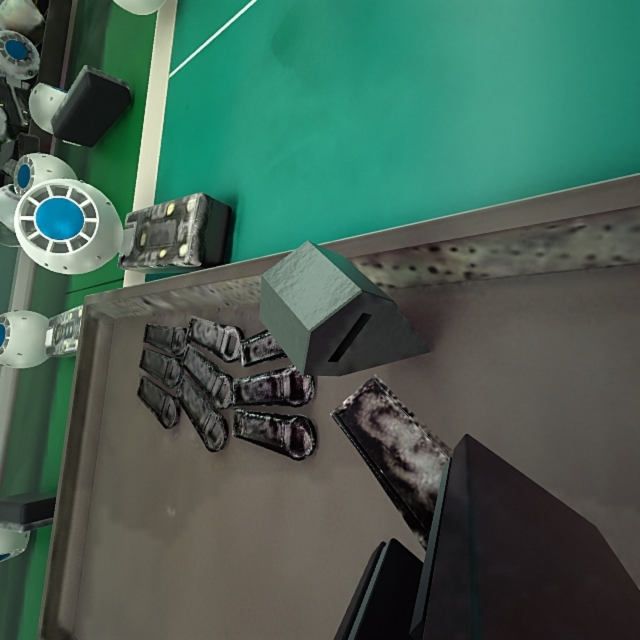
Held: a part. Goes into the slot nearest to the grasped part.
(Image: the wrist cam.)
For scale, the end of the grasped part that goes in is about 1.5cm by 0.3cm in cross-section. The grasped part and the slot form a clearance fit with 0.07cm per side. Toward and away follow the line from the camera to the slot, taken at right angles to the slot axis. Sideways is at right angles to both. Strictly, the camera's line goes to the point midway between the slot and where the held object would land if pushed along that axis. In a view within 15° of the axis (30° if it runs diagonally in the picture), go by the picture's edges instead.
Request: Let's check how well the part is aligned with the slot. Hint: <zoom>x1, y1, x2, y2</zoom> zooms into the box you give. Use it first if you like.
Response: <zoom>140, 270, 410, 540</zoom>
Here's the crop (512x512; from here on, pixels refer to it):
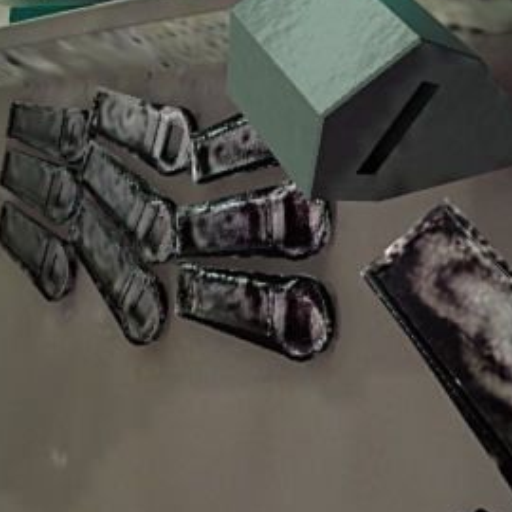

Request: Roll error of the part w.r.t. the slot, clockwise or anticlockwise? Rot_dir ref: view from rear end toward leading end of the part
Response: Clockwise

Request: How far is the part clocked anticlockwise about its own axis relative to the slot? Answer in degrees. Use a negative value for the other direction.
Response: -25

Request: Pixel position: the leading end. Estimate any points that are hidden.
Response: (405, 236)

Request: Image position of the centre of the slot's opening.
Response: (397, 129)

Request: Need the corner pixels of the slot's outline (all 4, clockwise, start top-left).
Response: (422, 80), (440, 85), (374, 175), (355, 173)

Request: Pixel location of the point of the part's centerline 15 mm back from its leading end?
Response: (485, 330)

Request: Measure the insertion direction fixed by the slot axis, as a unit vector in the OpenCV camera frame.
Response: [-0.55, -0.61, 0.57]

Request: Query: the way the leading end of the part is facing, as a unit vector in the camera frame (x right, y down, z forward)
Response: [-0.56, -0.60, 0.57]

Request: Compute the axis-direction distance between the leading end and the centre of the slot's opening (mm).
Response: 13 mm

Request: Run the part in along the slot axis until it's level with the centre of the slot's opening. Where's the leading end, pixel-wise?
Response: (350, 169)

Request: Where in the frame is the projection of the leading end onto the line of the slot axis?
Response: (457, 193)

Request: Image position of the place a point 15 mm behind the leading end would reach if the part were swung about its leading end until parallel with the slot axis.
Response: (484, 330)
